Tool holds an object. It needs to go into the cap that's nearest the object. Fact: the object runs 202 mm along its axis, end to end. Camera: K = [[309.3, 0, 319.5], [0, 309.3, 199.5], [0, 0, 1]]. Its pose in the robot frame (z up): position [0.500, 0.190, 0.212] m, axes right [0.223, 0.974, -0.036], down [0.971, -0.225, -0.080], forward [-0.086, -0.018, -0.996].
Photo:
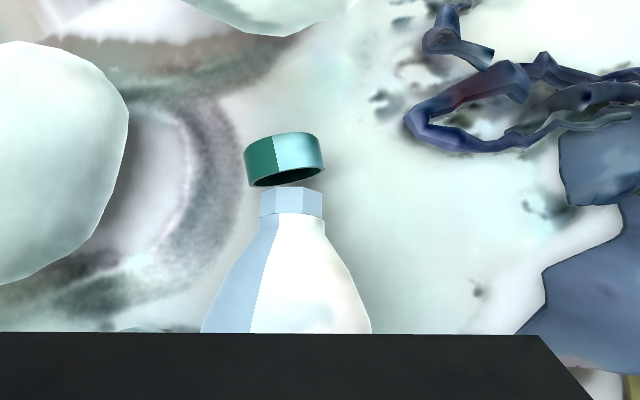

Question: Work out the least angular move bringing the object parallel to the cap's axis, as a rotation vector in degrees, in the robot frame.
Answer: [0, 14, 12]

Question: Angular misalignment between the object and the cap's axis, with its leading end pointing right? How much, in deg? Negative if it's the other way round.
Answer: 14

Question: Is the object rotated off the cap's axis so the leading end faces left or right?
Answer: Right

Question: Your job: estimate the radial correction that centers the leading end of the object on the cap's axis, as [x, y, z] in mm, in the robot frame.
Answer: [0.0, 0.4, 5.3]

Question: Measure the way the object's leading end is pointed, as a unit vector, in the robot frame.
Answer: [-0.95, 0.21, -0.25]

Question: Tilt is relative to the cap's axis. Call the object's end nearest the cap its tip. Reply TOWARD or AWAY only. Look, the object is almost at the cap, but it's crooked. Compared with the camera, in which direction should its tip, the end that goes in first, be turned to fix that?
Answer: TOWARD

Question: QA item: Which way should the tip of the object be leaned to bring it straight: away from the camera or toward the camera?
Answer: The tip should be leaned 13° toward the camera.

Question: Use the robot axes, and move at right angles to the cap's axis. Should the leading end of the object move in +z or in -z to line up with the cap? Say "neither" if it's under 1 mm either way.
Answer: +z

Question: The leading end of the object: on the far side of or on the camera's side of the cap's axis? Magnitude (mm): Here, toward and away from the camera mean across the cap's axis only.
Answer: Hard to tell from this view: probably between 0.0 mm and 10.0 mm to the far side. I'd look again from closer, or from another side.
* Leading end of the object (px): (292, 197)
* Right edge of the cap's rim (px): (321, 170)
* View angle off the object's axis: 71°
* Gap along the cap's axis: 8.4 mm
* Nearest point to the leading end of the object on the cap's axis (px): (291, 196)
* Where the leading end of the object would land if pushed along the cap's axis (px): (288, 179)
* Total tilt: 19°
